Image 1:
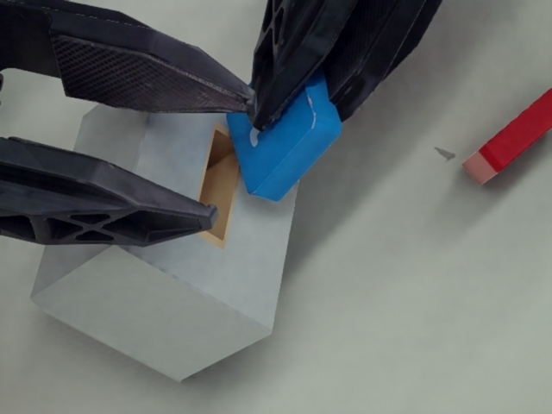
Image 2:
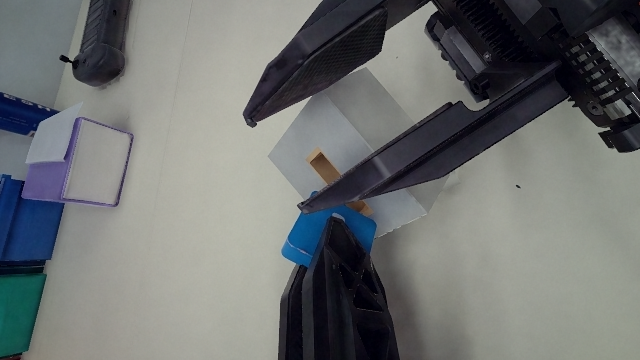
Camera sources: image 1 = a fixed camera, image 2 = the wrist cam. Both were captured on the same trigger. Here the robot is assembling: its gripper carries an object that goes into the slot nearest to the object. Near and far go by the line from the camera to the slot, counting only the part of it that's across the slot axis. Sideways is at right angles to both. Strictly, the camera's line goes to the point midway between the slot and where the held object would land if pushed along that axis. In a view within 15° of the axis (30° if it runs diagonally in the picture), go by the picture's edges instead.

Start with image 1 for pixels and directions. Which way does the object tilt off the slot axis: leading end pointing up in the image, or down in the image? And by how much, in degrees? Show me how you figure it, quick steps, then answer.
Leading end at (249, 158)
30 mm back along its center line: (311, 87)
If it were straight, that would be at (319, 113)
The difference has a component of 25.9 px up in the image
At about 3.77 px/mm, that's 25.9 / 3.77 = 6.9 mm
Its tail end leans asin(6.9 / 30) = 13° that way, so its leading end points down in the image
Answer: down, 13°

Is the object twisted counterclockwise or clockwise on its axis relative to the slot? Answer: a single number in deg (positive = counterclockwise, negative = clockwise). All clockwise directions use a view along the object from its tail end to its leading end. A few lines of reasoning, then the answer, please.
Across its leading end, its midline runs from (235, 154) to (262, 162)
Matched to the slot, that would run from (235, 151) to (263, 165)
So it's rolled about 16° counterclockwise
Answer: 16

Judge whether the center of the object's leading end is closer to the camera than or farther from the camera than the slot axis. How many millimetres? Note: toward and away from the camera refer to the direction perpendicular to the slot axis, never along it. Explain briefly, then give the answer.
Image 1: leading end at (249, 158), slot at (219, 184)
Image 2: leading end at (341, 211), slot at (338, 185)
Let g be the gap along the axis, d the offset away from image 1's camera, and s the offset downward in image 1
s ≈ -1.4 mm
In image 1 it looks 10.8 mm out along the axis: 0.72 g + 0.7 d = 10.8
In image 2 it looks 10.0 mm across the axis (down is positive): 0.8 d - 0.61 s = 10.0
Solving: g = 3.9 mm, d = 11.4 mm
Answer: farther, 11.4 mm

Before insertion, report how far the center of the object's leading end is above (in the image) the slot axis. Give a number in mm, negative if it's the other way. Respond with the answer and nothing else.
1.4

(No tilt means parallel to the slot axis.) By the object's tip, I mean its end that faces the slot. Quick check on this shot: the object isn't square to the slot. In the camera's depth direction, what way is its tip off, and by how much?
Toward the camera, 9°

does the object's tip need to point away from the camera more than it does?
yes

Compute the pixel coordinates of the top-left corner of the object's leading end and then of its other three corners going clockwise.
(224, 113), (250, 121), (275, 205), (248, 197)

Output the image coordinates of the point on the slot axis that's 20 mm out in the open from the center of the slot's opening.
(264, 154)

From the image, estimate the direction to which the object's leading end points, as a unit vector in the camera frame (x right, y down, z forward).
[-0.57, 0.61, 0.55]

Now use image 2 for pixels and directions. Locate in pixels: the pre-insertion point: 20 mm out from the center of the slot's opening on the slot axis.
(312, 208)

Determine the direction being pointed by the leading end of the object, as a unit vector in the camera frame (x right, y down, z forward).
[0.32, -0.59, 0.74]

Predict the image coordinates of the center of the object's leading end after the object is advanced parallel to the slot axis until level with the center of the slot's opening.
(346, 207)

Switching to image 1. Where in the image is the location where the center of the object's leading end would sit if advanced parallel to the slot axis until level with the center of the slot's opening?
(240, 164)

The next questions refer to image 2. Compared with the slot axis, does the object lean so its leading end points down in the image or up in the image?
up
